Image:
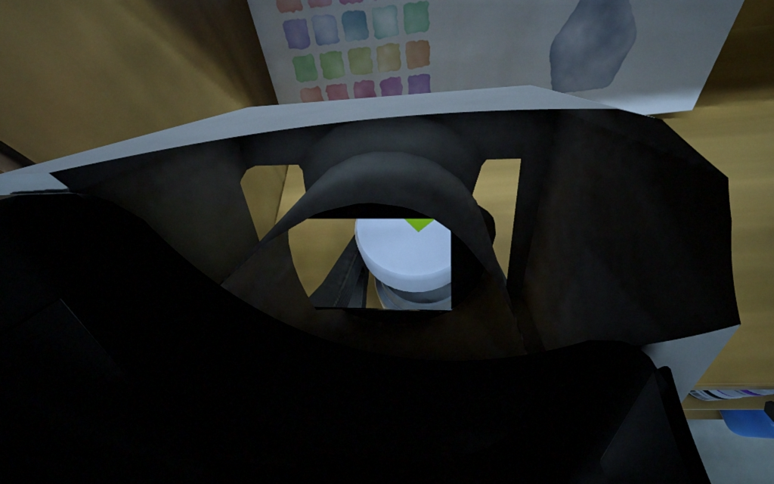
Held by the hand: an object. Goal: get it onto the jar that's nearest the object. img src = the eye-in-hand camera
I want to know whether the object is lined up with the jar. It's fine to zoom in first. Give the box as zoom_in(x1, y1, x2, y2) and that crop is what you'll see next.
zoom_in(310, 140, 510, 340)
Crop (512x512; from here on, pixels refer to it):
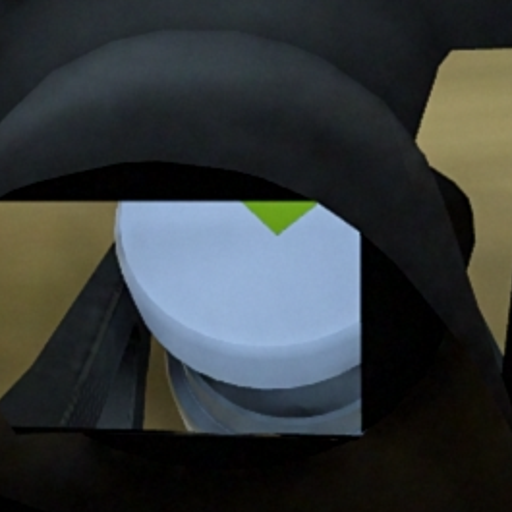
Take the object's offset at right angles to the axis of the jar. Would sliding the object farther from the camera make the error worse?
Yes
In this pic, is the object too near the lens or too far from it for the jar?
Too far
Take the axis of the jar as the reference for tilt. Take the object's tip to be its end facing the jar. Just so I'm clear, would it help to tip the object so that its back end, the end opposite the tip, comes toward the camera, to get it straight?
No
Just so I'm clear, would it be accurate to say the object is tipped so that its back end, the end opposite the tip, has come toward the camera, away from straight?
Yes
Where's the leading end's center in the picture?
(270, 253)
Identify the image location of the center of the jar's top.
(290, 308)
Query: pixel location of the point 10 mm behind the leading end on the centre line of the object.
(268, 221)
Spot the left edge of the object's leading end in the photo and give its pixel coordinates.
(130, 260)
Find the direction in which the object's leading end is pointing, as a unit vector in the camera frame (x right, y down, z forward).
[0.12, 0.48, 0.87]
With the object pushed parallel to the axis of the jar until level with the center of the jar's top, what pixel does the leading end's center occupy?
(273, 285)
